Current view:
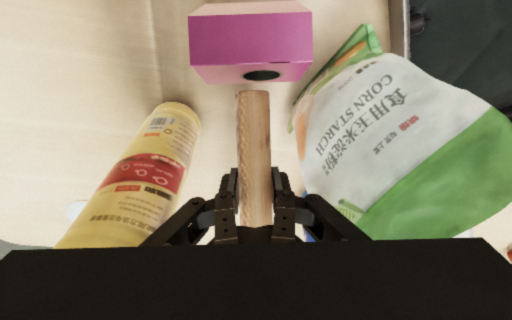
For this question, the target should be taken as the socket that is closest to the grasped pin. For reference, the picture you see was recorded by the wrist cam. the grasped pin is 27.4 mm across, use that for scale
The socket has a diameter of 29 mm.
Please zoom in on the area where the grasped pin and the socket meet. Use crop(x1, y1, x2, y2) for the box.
crop(130, 50, 300, 220)
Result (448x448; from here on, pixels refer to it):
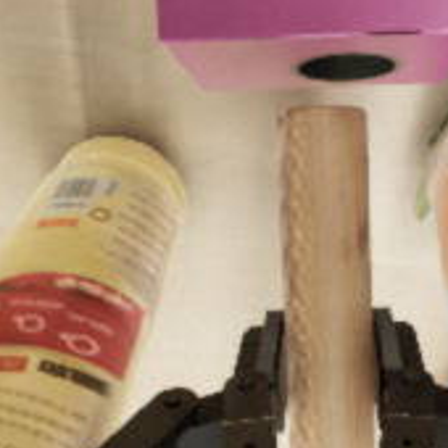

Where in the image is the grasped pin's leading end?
(321, 111)

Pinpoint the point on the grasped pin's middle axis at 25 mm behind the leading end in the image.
(324, 196)

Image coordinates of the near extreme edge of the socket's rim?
(346, 54)

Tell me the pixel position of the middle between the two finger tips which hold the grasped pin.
(329, 343)

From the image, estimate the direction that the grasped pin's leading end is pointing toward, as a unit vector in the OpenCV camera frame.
[-0.03, -0.99, -0.14]

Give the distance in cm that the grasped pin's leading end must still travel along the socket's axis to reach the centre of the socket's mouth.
1.24 cm

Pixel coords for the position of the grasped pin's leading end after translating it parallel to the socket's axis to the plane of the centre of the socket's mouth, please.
(319, 68)

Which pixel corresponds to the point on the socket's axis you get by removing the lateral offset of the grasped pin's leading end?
(347, 110)

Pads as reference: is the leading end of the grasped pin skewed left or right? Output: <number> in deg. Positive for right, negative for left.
0

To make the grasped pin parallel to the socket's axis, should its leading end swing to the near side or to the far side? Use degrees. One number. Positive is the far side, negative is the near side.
4

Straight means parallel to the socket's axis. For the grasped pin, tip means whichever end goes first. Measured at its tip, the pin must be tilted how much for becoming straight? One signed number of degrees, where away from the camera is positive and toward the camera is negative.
+4°

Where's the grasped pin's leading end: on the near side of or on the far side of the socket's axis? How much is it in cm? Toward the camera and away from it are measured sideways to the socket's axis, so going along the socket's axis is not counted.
Hard to tell from this view: probably between 0.90 cm to the near side and 0.40 cm to the far side. A closer look or another angle would help.

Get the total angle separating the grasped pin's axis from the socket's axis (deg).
4
